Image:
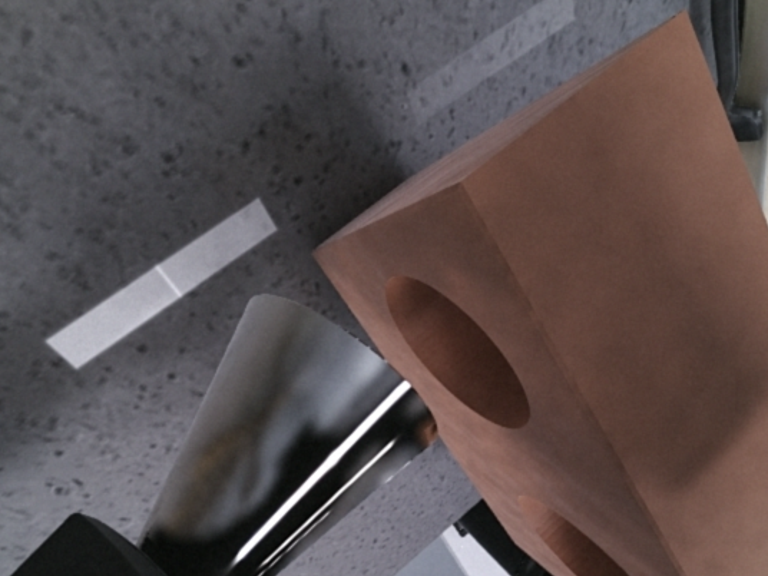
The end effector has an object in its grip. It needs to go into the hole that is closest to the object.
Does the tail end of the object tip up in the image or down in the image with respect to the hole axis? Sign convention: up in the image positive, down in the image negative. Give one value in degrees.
-14

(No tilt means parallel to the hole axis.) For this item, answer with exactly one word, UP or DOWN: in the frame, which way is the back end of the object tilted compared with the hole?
DOWN

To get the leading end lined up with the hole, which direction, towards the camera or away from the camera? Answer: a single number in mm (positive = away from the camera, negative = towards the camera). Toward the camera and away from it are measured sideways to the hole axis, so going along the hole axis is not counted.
16.6

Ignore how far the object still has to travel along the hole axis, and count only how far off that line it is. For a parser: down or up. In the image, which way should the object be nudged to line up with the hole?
down

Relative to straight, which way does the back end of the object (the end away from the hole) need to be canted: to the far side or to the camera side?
Far side

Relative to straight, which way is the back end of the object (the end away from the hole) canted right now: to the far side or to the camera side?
Camera side
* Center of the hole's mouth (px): [448, 353]
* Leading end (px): [337, 373]
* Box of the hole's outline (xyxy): [385, 275, 529, 428]
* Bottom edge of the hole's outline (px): [514, 429]
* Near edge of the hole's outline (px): [485, 332]
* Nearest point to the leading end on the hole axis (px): [366, 421]
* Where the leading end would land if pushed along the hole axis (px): [435, 294]
